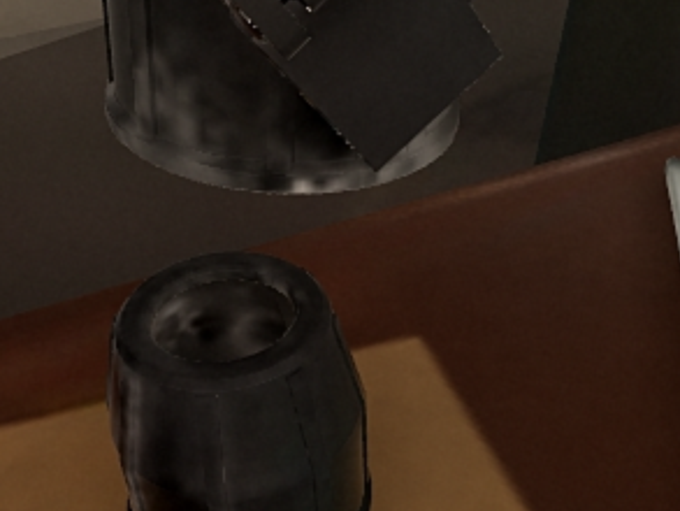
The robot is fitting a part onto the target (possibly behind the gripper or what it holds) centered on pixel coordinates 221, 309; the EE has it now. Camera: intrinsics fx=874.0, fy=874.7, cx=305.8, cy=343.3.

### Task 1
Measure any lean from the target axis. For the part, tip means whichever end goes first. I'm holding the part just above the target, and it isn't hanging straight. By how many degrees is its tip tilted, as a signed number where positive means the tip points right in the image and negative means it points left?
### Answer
-6°
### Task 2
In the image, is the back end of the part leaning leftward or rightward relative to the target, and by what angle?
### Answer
Rightward, 6°
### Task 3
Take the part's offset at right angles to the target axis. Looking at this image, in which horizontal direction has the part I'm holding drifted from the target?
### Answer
To the right.
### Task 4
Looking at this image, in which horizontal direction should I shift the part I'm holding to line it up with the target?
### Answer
To the left.
